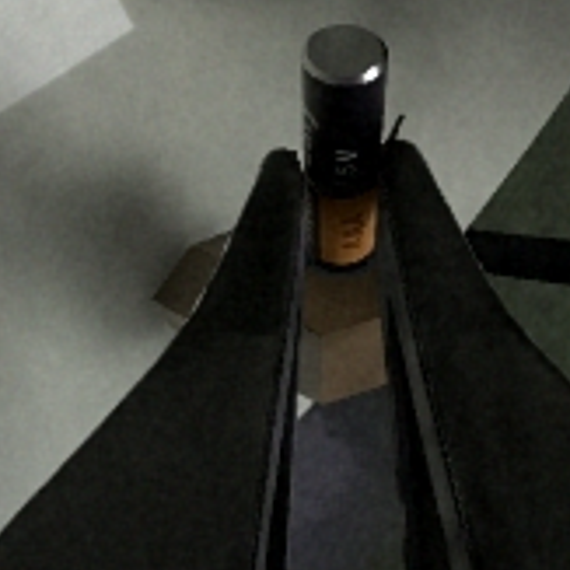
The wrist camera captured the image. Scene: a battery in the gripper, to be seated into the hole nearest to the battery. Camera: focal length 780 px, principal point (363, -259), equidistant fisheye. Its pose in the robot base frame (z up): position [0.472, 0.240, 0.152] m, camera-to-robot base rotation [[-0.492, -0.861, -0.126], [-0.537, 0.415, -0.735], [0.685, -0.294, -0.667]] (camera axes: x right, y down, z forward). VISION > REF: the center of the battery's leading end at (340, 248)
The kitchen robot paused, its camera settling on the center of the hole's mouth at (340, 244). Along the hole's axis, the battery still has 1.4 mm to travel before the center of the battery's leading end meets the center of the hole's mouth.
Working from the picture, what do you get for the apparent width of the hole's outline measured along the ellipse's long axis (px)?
70 px
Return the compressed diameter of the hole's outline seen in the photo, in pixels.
56 px
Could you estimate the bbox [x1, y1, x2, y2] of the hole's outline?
[305, 217, 375, 272]
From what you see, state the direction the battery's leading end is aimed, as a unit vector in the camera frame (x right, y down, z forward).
[-0.03, 0.93, 0.37]
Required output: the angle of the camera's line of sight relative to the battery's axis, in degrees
31°
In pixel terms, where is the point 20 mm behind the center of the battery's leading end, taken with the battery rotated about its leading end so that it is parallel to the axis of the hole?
(343, 174)
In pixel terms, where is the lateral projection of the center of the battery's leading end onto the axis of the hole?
(340, 239)
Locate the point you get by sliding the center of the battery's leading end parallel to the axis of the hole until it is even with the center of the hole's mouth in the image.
(340, 252)
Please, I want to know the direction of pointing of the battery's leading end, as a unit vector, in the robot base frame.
[-0.83, 0.13, -0.54]
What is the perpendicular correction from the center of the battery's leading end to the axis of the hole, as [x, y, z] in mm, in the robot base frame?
[0.3, -1.4, -0.8]
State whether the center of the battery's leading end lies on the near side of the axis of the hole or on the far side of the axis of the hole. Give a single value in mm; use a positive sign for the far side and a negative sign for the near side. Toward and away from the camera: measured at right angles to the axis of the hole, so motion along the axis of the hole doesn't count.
-1.6
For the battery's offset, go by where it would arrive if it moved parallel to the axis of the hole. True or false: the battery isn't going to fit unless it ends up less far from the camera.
False
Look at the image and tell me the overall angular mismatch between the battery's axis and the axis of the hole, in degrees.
1°
